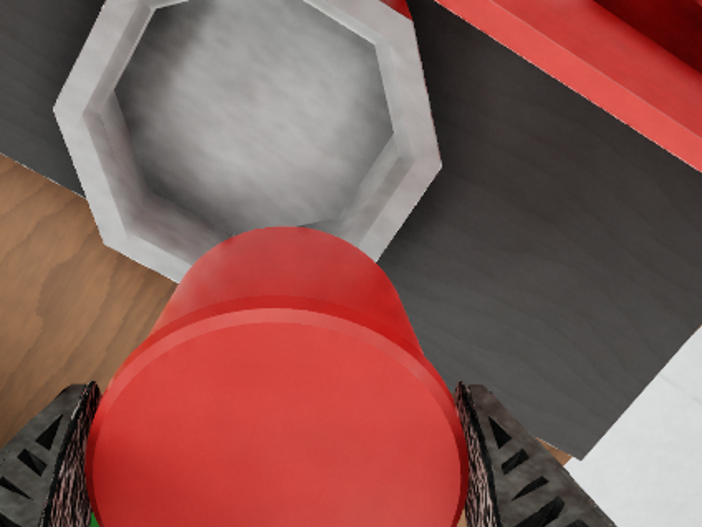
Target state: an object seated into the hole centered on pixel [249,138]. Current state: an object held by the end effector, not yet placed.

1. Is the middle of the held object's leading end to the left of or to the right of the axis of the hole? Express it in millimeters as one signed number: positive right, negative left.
8.7
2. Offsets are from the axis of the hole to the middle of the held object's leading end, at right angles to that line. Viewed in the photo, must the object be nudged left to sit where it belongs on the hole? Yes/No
Yes
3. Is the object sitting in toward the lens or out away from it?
out
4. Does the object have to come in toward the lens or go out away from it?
in
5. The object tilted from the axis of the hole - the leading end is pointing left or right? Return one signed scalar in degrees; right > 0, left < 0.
0.0
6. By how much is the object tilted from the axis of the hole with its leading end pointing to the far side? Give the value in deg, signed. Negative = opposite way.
2.3
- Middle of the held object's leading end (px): (286, 338)
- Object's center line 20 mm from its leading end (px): (281, 416)
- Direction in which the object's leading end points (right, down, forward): [-0.02, -0.44, 0.90]
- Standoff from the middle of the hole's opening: 27.9 mm
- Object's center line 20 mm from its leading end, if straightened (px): (281, 422)
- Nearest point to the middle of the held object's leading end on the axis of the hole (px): (234, 208)
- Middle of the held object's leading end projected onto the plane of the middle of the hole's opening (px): (292, 251)
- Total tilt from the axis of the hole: 2.3 deg
